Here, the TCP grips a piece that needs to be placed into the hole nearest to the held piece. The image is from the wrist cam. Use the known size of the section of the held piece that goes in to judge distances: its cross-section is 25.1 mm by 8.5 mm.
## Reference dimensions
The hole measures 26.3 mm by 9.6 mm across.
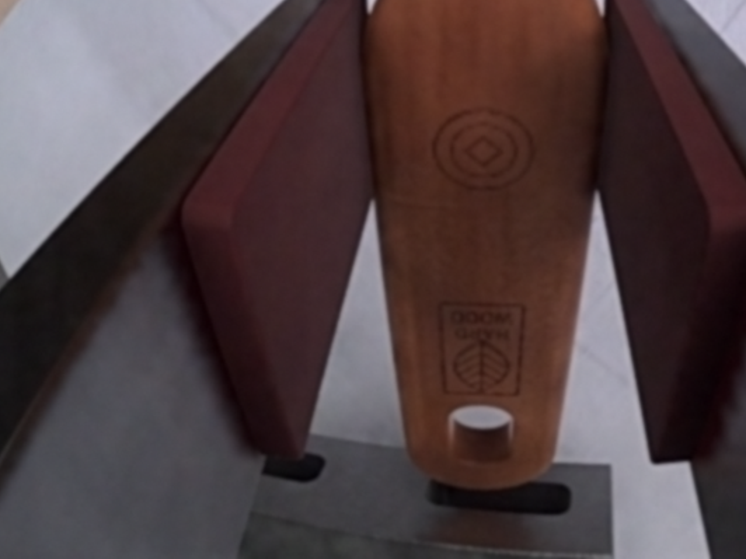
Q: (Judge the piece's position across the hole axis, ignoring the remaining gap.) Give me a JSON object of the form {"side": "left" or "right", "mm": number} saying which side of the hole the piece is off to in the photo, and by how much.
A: {"side": "left", "mm": 3.2}

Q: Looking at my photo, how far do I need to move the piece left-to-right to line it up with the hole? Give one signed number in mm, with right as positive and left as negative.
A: +3.2 mm

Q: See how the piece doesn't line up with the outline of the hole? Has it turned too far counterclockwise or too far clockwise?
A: counterclockwise

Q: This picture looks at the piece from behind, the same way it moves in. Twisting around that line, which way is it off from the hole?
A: Counterclockwise.

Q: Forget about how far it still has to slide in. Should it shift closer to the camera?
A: Yes

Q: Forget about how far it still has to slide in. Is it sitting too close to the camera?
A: No

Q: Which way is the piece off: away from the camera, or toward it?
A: away

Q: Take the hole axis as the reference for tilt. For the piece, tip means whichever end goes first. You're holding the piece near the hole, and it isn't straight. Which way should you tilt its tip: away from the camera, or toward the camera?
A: toward

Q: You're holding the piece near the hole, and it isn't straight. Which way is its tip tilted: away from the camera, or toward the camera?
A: away

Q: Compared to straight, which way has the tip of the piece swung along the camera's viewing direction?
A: Away from the camera
